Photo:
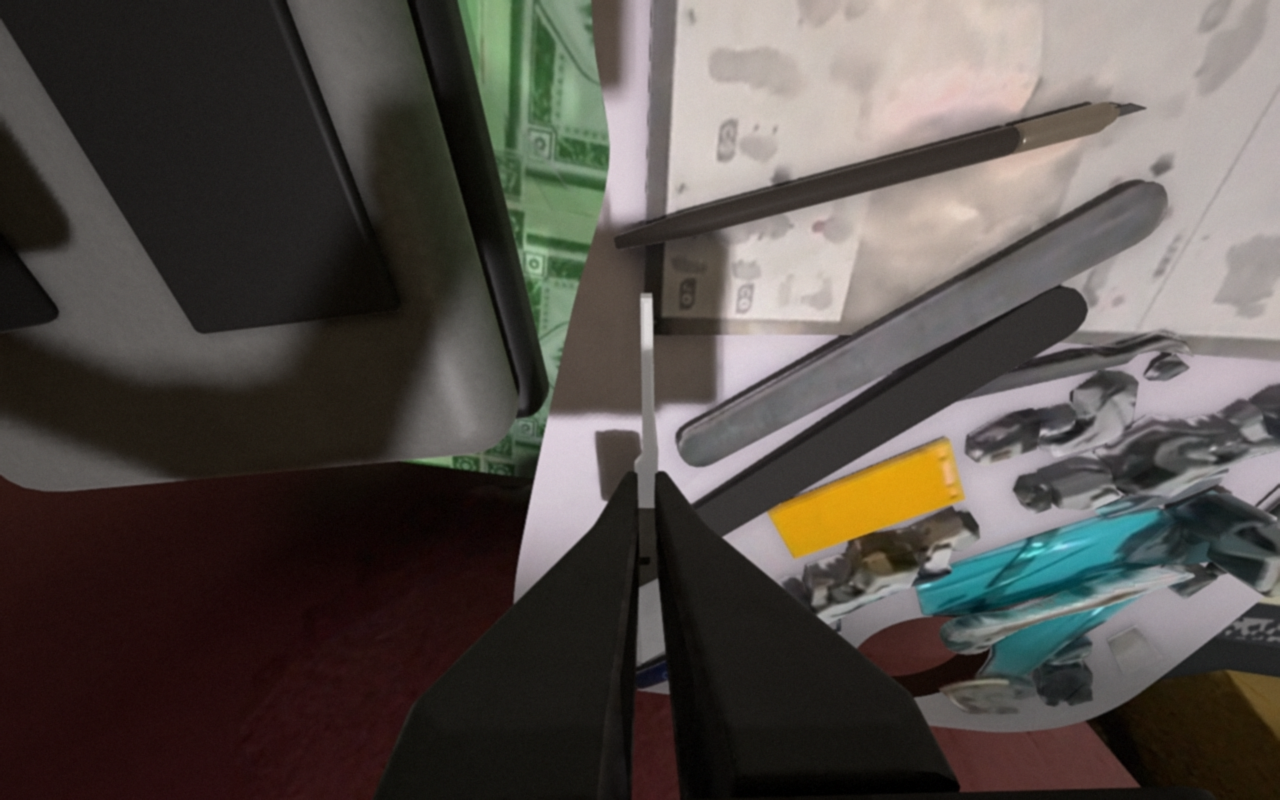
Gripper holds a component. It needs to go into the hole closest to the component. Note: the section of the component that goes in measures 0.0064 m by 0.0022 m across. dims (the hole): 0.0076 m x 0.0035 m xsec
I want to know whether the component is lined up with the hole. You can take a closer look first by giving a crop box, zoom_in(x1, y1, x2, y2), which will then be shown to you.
zoom_in(550, 360, 780, 590)
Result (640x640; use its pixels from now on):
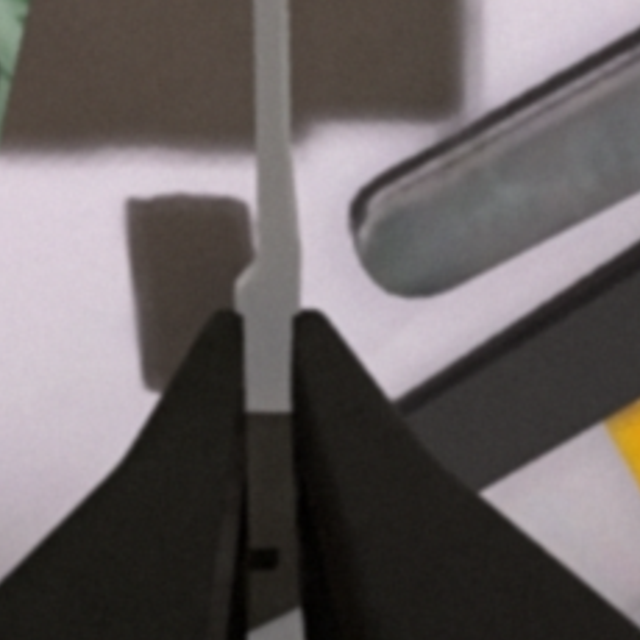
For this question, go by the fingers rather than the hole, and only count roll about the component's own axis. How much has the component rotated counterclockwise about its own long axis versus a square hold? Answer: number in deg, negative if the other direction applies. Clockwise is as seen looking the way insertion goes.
-2
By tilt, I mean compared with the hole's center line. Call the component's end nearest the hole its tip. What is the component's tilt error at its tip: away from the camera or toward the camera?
The tip is off by 19° away from the camera.
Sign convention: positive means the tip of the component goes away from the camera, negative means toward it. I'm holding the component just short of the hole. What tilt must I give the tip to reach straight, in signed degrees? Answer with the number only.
-19
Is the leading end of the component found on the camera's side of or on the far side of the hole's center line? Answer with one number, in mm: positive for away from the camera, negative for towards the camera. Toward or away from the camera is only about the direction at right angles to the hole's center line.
0.1
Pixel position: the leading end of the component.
(268, 405)
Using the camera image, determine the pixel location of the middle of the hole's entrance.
(246, 559)
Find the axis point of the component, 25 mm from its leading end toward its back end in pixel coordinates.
(264, 266)
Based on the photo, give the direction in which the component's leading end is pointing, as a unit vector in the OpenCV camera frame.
[0.03, 0.70, 0.71]
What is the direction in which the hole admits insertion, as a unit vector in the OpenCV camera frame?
[0.04, 0.90, 0.44]
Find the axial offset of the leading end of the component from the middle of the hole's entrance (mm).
22.7
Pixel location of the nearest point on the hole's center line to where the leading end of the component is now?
(236, 407)
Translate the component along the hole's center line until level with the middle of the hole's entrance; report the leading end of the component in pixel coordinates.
(275, 556)
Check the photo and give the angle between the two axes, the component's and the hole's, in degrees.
19
